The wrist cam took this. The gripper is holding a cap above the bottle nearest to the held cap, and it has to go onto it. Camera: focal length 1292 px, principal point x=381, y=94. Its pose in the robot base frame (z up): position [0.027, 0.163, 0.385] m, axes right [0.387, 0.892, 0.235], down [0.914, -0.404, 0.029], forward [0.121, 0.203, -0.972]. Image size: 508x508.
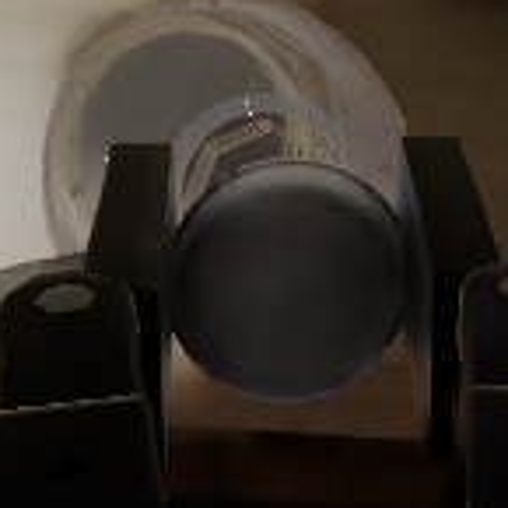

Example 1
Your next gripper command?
Swing the cap's tail end 8° to the right, pivoting on its leading end. Shift the cap 2.4 mm to the right and 4.7 mm toward the top of the picture. Then slide it straight on.
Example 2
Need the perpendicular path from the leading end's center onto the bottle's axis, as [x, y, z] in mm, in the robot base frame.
[-3.3, 4.1, 0.0]
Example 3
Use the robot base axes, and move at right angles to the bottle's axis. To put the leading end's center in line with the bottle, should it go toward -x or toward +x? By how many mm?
3.3 mm -x
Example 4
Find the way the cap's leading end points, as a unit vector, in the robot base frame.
[0.08, 0.11, -0.99]
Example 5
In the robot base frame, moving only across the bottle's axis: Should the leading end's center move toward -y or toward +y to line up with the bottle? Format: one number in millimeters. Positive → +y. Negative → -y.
4.1
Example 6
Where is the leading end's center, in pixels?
x=289, y=274
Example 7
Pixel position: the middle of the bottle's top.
x=270, y=205
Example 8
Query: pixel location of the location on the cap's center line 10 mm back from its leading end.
x=292, y=286
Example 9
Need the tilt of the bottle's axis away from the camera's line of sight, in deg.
11
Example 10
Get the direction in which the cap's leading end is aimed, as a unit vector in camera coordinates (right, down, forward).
[-0.10, 0.00, 0.99]
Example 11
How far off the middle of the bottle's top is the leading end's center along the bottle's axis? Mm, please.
Hard to tell when looking along the axis: probably 20 to 39 mm. A look from the side would help.
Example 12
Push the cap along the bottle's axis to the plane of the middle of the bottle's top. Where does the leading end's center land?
x=254, y=238
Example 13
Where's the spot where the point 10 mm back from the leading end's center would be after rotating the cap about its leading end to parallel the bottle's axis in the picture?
x=304, y=288
